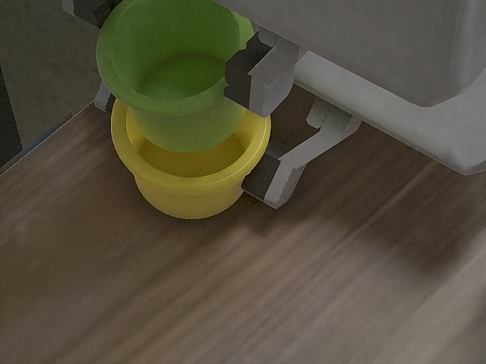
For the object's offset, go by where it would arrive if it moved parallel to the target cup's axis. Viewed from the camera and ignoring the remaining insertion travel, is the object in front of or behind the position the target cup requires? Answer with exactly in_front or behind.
behind

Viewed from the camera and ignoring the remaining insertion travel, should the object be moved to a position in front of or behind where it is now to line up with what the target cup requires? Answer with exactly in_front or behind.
in_front

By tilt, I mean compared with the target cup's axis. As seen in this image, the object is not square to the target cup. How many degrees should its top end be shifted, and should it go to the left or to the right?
6.7 degrees, to the right

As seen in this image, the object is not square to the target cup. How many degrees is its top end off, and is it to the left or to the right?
6.7 degrees, to the left
